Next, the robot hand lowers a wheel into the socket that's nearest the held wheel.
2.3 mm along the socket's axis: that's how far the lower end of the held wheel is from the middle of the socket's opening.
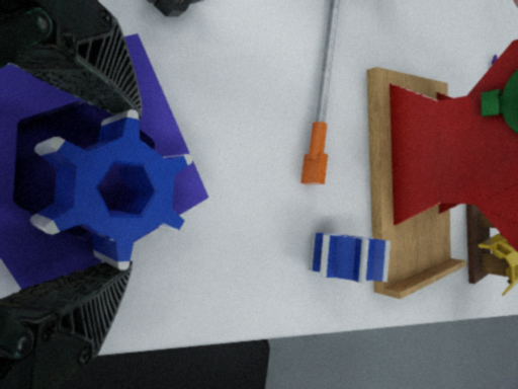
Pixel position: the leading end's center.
(102, 188)
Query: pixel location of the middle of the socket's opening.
(91, 168)
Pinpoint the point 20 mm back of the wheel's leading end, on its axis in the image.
(115, 189)
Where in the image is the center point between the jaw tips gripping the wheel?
(136, 190)
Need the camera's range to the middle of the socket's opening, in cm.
20.7 cm
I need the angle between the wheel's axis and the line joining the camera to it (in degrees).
17
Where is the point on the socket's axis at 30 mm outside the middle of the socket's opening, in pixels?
(109, 166)
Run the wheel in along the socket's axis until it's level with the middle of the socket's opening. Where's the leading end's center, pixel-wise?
(101, 188)
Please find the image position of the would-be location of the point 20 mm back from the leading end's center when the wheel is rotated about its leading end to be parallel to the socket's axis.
(114, 188)
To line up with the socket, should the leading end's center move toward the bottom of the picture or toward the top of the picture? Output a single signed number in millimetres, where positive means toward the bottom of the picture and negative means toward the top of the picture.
-10.2
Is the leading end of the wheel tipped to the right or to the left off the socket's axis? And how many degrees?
1 degree left
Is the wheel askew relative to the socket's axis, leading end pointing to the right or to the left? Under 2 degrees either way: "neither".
neither
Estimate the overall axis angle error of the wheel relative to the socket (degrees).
2
